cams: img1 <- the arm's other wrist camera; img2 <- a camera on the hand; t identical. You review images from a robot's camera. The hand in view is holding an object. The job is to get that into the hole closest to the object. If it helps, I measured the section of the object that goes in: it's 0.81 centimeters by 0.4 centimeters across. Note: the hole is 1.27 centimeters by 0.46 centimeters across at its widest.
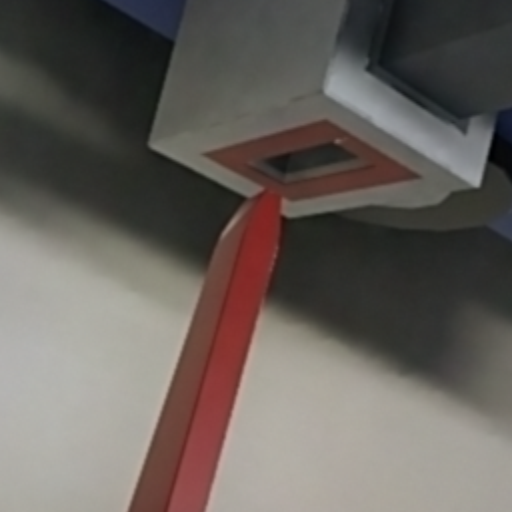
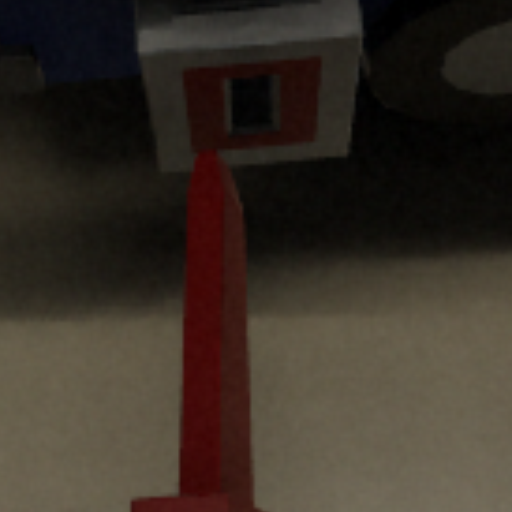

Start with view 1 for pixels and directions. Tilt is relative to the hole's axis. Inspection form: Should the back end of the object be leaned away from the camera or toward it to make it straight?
The back end should be leaned 2° away from the camera.
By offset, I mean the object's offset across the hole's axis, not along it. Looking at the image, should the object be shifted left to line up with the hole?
No
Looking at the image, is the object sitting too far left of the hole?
Yes
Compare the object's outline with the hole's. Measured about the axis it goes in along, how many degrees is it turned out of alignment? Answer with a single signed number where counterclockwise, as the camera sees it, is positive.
+16 degrees
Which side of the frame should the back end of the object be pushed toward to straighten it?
Right
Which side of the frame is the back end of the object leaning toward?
Left
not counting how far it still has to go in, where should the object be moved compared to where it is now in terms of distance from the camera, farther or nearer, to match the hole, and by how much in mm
farther, 2.8 mm
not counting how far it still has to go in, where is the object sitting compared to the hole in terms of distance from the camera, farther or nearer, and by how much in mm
nearer, 2.8 mm
